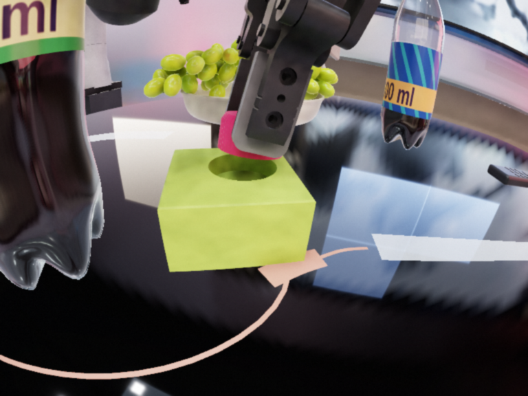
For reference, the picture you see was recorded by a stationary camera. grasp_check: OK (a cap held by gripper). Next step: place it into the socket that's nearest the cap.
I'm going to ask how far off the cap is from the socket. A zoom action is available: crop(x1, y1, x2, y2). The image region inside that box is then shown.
crop(170, 100, 310, 240)
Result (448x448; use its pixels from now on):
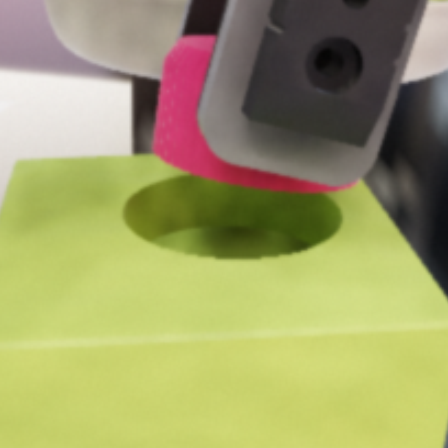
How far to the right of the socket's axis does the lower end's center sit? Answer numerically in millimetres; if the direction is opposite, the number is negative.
3.2
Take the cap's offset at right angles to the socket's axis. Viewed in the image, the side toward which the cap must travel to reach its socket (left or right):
Left
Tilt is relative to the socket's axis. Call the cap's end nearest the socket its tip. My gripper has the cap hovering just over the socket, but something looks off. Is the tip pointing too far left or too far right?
Too far left.
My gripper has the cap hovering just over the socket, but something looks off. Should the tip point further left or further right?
Further right.
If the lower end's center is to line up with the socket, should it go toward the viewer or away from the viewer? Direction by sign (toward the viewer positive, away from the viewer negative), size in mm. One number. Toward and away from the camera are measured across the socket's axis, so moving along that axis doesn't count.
3.8
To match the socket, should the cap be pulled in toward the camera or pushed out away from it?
Pulled in
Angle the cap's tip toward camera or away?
away
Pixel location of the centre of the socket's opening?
(232, 210)
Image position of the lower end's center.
(256, 160)
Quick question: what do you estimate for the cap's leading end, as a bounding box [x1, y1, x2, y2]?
[152, 133, 359, 192]
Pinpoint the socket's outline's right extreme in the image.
(342, 214)
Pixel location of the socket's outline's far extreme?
(235, 171)
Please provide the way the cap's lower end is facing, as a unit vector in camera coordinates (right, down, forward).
[-0.17, 0.90, 0.40]
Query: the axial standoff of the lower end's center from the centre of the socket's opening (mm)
6.5 mm
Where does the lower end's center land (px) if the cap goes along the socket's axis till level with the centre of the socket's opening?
(254, 201)
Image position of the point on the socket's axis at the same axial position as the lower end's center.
(234, 168)
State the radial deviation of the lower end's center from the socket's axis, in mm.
5.0 mm
